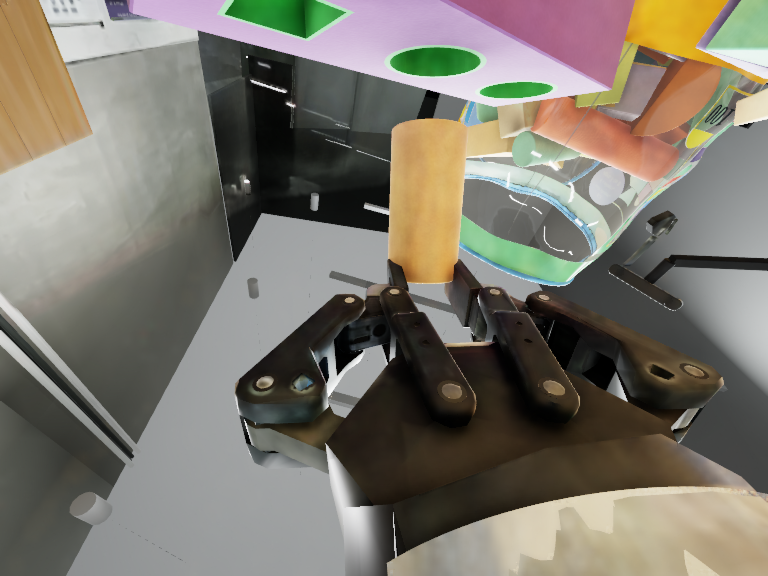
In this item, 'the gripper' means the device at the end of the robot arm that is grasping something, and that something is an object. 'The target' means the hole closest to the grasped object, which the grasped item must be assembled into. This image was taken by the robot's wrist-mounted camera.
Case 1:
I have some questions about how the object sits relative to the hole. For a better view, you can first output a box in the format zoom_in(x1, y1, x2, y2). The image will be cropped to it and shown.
zoom_in(270, 0, 610, 340)
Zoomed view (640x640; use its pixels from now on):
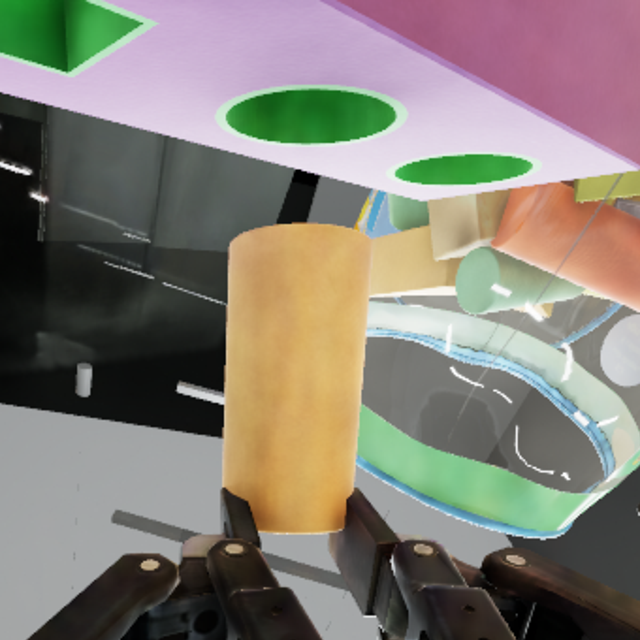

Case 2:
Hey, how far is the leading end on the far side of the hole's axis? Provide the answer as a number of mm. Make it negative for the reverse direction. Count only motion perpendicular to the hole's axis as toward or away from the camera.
4.2

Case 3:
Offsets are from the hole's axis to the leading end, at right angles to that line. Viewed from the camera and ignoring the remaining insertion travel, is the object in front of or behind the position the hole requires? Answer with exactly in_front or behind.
behind

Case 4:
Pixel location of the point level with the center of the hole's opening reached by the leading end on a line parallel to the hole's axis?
(309, 125)

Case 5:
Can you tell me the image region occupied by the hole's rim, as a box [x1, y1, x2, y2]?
[225, 89, 396, 144]

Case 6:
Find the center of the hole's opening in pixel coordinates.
(309, 120)

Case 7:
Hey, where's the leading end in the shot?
(300, 244)

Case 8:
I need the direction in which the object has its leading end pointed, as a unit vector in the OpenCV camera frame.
[0.02, -0.97, -0.23]

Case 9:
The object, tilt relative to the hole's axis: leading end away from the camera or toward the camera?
away

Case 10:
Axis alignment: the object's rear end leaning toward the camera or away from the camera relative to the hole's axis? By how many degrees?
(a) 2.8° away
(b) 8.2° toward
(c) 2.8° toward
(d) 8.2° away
b

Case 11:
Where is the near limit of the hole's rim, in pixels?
(311, 88)

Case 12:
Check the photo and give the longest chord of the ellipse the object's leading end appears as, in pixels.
145

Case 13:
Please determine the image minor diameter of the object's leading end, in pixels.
40

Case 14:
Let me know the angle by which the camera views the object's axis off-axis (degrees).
75.6

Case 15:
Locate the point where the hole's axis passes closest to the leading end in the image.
(300, 242)

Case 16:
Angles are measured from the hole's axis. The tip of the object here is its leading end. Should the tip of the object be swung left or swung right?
It should be swung right.

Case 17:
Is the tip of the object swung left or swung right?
It's swung left.
